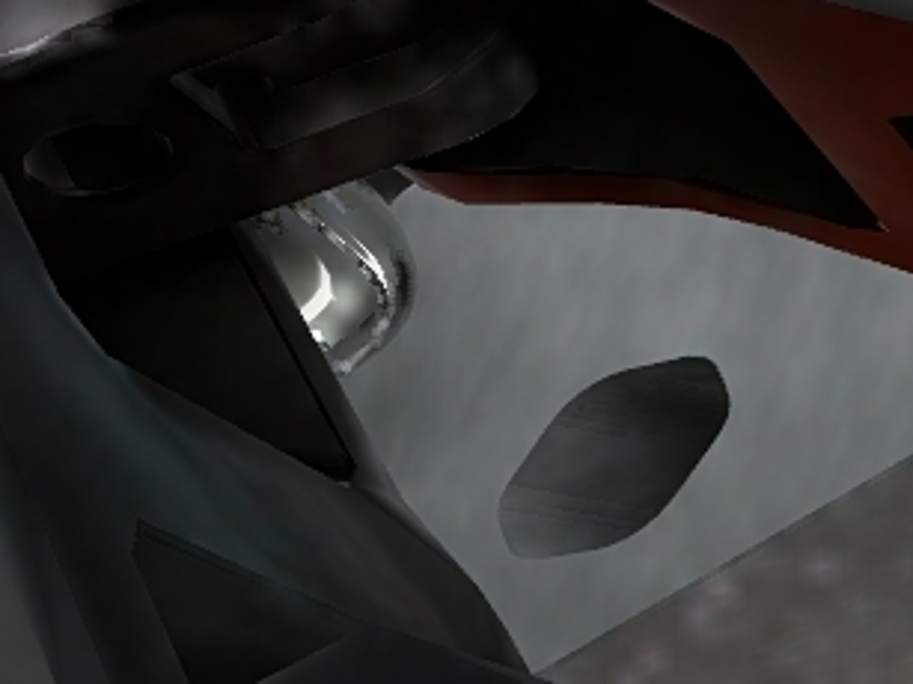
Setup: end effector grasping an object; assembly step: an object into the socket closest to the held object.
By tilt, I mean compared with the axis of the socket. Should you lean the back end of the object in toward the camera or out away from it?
away
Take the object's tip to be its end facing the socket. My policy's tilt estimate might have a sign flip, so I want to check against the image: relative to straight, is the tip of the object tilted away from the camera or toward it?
The tip is tilted away from the camera.
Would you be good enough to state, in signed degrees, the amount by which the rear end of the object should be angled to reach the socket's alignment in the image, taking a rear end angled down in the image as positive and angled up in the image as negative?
+16.3°
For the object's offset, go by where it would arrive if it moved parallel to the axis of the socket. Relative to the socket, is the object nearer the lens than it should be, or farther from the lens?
Farther
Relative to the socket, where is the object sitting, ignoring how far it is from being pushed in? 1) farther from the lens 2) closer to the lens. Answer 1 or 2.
1
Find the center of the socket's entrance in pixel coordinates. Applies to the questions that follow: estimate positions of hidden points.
[609, 459]
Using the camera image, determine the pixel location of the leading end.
[344, 354]
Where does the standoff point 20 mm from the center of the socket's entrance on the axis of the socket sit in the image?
[427, 425]
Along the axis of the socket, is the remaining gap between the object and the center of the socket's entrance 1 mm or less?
No
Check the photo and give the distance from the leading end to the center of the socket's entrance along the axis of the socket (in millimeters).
18.0 mm
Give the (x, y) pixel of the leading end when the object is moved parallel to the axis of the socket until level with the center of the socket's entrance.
[507, 389]
